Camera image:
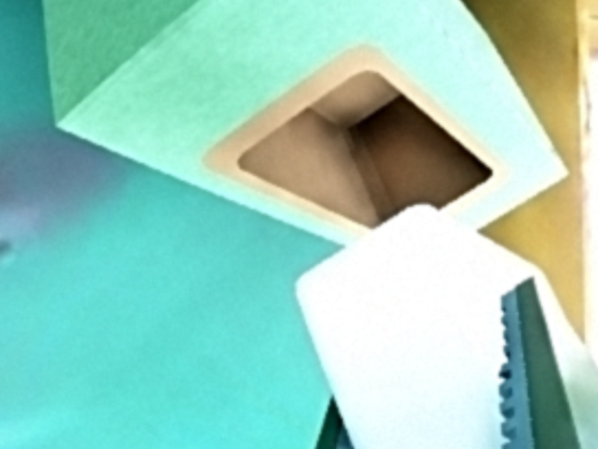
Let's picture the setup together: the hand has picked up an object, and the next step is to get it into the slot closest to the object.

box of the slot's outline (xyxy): [228, 64, 497, 239]
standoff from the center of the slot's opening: 25.0 mm
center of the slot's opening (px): [382, 169]
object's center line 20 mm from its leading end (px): [475, 366]

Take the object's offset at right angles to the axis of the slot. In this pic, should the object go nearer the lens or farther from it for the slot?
Farther

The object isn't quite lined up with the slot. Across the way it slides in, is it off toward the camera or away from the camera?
toward
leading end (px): [431, 270]
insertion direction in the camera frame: [-0.40, -0.82, 0.41]
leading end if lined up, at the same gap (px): [430, 276]
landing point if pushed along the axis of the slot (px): [382, 162]
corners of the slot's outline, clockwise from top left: [228, 163], [368, 64], [497, 174], [392, 239]
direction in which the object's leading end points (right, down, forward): [-0.39, -0.82, 0.42]
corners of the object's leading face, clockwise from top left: [288, 276], [418, 193], [536, 264], [440, 319]

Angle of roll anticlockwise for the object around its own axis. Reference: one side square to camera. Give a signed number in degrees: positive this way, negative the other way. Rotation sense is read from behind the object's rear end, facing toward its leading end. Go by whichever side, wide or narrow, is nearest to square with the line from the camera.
19

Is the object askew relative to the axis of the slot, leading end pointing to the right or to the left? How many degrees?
0 deg
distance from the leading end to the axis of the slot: 2.9 mm
